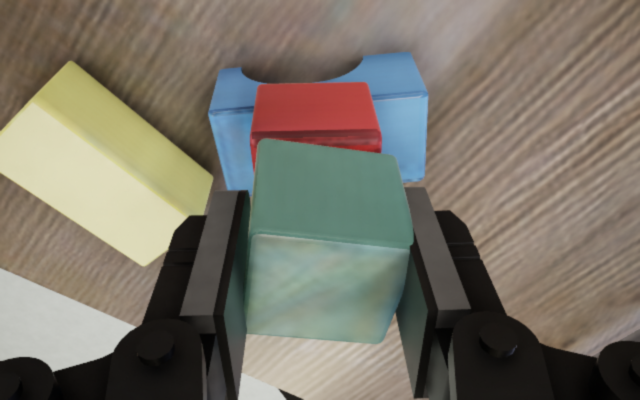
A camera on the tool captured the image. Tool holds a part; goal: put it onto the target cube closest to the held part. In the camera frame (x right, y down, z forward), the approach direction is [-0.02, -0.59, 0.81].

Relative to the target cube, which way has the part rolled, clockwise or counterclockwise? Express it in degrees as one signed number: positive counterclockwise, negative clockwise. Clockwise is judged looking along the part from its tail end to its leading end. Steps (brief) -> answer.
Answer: Across its leading end, its midline runs from (252,189) to (382,204)
Matched to the target cube, that would run from (252,198) to (384,195)
So it's rolled about 11° clockwise
Answer: -11
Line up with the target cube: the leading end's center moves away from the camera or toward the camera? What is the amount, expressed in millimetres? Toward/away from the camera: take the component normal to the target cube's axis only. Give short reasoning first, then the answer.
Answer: Leading end at (318,196), target cube at (318,192)
Gap along the axis ≈ 1.3 mm
Pushed straight on, it lands at (318,193)
Its miss has a component of 1.0 px away from the camera
Scale that way ≈ 3.49 px/mm
Offset = 1.0 / 3.49 = 0.3 mm
Answer: toward, 0.3 mm
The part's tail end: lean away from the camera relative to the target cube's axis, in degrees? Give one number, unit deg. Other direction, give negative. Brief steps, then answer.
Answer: If it were straight, the part would be seen about 36° from end-on
It's seen about 40° from end-on
Its tail end leans 40 - 36 = 4° away from the camera, so its leading end points toward the camera
Answer: 4
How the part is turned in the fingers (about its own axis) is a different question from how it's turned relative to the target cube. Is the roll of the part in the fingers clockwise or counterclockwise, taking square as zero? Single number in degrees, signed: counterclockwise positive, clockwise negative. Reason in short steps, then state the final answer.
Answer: Across its leading end, its midline runs from (252,189) to (382,204)
Square in the fingers, that would run from (252,198) to (384,195)
So it's rolled about 10° clockwise
Answer: -10
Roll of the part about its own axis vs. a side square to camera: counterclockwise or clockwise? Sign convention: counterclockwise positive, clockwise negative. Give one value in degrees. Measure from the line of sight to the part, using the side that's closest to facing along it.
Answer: -12
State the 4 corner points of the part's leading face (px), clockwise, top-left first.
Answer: (258,134), (399,153), (368,248), (246,235)
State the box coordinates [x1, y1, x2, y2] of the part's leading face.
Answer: [246, 134, 399, 248]
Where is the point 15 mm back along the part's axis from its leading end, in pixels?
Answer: (320,242)
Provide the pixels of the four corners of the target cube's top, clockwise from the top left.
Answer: (248,141), (385,137), (378,237), (259,240)
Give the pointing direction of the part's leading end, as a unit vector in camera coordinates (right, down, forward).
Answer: [-0.03, -0.64, 0.77]
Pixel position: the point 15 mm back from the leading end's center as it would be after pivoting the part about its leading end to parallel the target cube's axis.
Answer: (320,239)
